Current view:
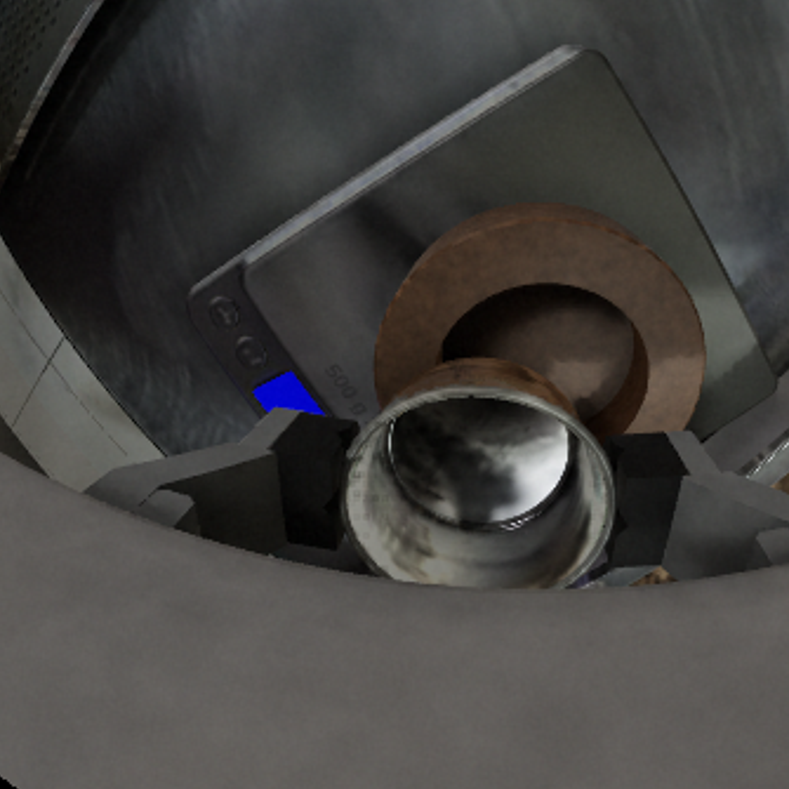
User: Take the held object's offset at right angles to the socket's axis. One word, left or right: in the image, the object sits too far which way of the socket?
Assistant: left
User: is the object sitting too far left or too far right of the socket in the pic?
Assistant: too far left
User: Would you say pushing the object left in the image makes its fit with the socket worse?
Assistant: Yes
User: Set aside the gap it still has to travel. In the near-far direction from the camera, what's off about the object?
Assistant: It's too far from the camera.
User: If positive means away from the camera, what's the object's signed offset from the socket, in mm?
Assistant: +10 mm
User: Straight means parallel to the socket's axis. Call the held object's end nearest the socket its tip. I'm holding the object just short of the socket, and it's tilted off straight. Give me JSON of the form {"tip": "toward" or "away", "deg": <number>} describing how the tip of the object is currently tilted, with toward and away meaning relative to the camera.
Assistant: {"tip": "away", "deg": 10}
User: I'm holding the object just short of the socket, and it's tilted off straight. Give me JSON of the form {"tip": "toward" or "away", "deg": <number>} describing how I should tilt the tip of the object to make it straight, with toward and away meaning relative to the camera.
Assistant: {"tip": "toward", "deg": 10}
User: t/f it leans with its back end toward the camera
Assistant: true
